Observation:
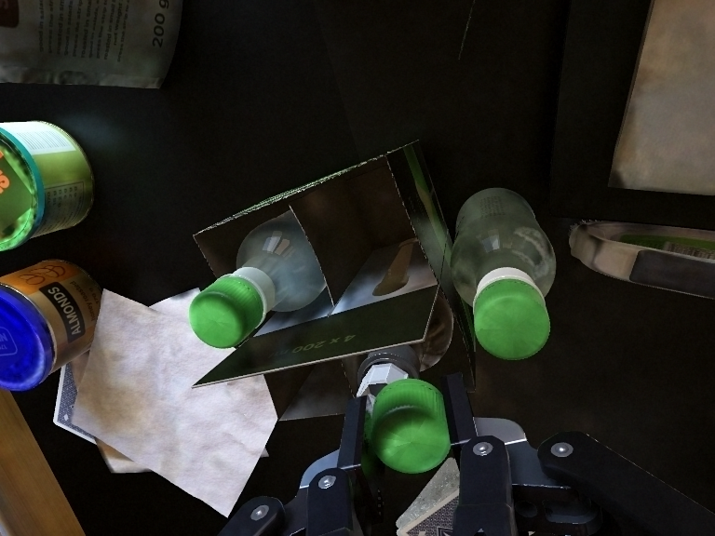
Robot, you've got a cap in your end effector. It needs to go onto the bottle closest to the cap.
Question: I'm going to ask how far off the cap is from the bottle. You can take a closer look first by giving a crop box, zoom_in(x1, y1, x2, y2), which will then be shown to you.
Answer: zoom_in(310, 300, 530, 520)
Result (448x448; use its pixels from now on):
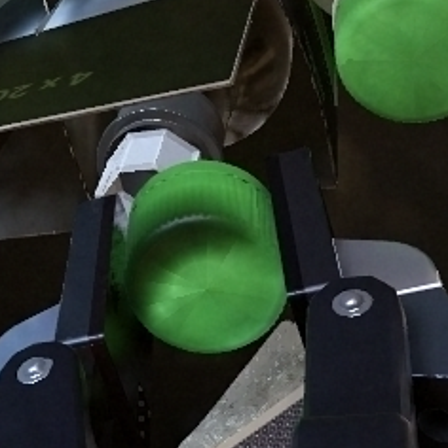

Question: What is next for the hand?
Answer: Tilt the cap's back end 8° left and 3° farther from the camera, pivoting on its leading end. Move the cap 11 mm left and 12 mm farther from the camera. Then slide it straight on.
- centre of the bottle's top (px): (146, 208)
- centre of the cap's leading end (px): (204, 227)
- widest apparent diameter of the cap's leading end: 153 px
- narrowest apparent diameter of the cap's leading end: 132 px
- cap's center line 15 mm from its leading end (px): (206, 281)
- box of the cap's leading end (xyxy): [128, 159, 280, 291]
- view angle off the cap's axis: 33°
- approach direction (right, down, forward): [0.22, -0.30, 0.93]
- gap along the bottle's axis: 18 mm
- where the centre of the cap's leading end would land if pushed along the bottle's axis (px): (215, 173)
